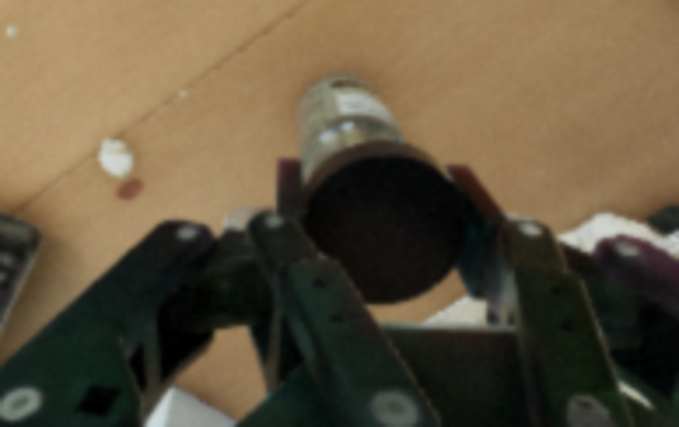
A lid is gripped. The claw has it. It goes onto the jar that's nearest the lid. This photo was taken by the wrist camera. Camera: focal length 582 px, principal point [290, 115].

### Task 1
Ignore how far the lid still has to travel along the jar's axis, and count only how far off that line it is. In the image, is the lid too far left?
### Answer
No
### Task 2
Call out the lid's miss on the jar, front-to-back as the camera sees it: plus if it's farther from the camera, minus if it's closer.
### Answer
-6 mm
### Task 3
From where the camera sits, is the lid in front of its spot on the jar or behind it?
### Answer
in front
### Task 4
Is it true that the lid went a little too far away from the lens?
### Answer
No
